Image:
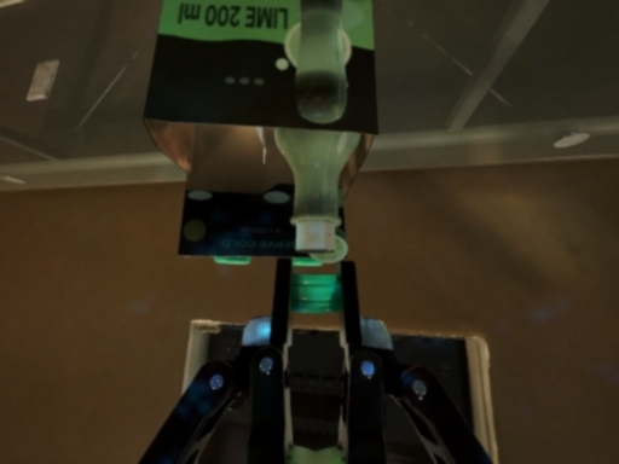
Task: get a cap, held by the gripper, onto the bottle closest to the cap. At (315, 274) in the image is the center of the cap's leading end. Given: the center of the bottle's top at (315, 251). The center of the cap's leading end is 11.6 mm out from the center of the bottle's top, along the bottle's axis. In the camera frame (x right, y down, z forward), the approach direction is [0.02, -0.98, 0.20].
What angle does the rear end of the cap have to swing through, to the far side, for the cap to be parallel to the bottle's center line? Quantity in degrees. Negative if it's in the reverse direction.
-1
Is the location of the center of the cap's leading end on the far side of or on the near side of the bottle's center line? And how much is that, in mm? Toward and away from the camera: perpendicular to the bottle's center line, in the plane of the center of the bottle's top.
Hard to tell from this view: somewhere between 18 mm to the near side and 3 mm to the far side. A closer look or another angle would help.
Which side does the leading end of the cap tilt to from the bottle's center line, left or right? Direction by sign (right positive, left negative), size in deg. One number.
0
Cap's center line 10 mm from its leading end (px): (315, 295)
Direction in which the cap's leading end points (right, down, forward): [0.01, -0.98, 0.19]
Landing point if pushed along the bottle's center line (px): (316, 251)
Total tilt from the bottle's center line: 1 deg
